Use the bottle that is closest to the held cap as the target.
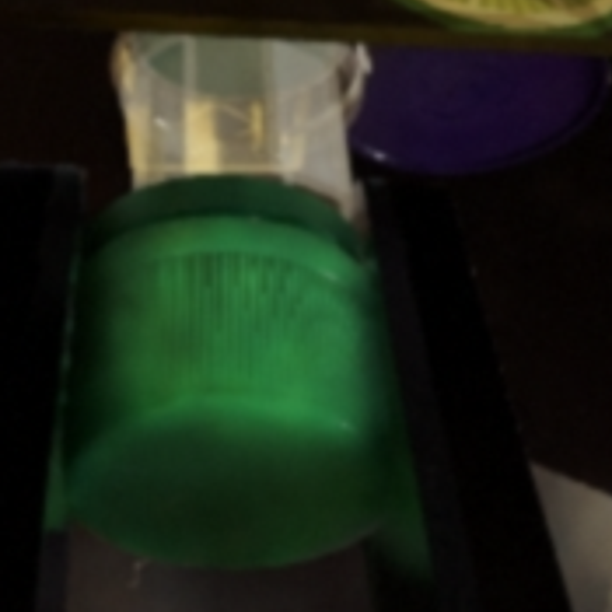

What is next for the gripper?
Swing the held cap's rear end 8° further from the camera, pivoting on its leading end. Move the held cap 0.25 cm to the right and 0.18 cm further from the camera. Then guide it straight on.
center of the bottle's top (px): (245, 226)
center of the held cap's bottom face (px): (218, 269)
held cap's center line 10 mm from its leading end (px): (221, 379)
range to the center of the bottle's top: 9.6 cm
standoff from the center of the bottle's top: 0.50 cm
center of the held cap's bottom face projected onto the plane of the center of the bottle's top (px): (217, 217)
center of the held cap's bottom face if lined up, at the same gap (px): (248, 278)
